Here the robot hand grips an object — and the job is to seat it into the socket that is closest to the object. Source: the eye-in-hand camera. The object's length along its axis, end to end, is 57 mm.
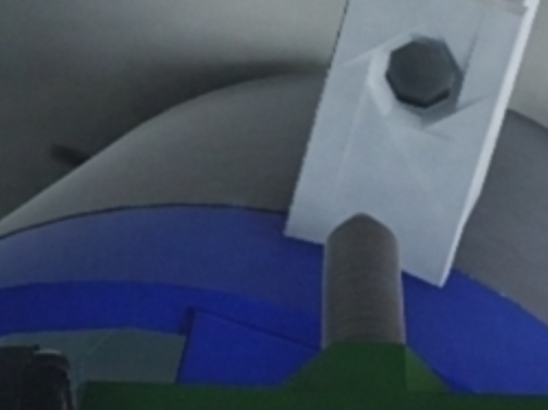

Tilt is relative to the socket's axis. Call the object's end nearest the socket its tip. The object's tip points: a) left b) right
a

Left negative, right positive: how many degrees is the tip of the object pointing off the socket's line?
-11.8°

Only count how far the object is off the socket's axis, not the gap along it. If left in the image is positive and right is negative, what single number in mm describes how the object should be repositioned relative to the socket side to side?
+1.7 mm

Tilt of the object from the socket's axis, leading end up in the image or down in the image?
Up

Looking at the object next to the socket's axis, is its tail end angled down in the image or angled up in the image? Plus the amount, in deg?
Down, 10.5°

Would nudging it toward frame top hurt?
No

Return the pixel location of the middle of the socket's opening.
(413, 81)

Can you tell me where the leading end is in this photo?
(361, 223)

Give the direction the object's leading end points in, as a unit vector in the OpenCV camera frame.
[-0.07, -0.42, 0.91]

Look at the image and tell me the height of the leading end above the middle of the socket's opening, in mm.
35.2 mm

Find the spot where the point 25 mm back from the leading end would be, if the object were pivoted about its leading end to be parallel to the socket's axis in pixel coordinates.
(285, 331)

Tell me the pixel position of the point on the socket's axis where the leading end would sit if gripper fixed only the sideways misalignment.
(339, 169)

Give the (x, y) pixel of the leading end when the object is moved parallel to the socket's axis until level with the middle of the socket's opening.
(430, 124)
